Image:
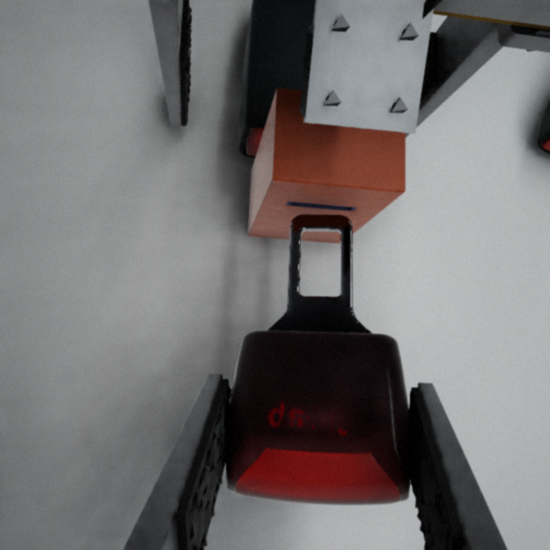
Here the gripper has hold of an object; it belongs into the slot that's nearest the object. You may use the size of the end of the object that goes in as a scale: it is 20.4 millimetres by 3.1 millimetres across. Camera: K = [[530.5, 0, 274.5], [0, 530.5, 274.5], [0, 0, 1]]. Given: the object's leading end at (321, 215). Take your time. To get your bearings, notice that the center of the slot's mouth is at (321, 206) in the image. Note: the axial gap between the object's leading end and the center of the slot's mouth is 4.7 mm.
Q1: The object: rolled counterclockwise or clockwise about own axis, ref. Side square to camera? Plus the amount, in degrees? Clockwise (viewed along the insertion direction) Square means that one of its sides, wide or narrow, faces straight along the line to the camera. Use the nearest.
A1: Clockwise, 1°
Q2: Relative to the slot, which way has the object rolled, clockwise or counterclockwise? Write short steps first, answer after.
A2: Across its leading end, its midline runs from (293, 215) to (349, 216)
Matched to the slot, that would run from (294, 212) to (348, 218)
So it's rolled about 13° counterclockwise
Final answer: Counterclockwise
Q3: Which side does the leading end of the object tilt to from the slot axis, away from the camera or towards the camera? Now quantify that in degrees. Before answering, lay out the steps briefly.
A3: If it were straight, the object would be seen about 73° from end-on
It's seen about 64° from end-on
Its rear end leans 73 - 64 = 9° towards the camera, so its leading end points away from the camera
Final answer: Away, 9°
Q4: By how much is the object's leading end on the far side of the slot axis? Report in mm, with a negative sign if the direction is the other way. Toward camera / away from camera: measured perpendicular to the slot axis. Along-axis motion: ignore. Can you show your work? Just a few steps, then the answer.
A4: Leading end at (321, 215), slot at (321, 206)
Gap along the axis ≈ 4.7 mm
Pushed straight in, it lands at (321, 202)
Its miss has a component of 4.4 px towards the camera
Scale that way ≈ 0.91 px/mm
Offset = 4.4 / 0.91 = 4.8 mm
Final answer: -4.8
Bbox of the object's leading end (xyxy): [293, 213, 349, 218]
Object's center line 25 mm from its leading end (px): (320, 287)
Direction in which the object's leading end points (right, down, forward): [0.05, -0.94, 0.33]
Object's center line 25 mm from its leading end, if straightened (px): (319, 290)
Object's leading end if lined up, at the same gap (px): (320, 219)
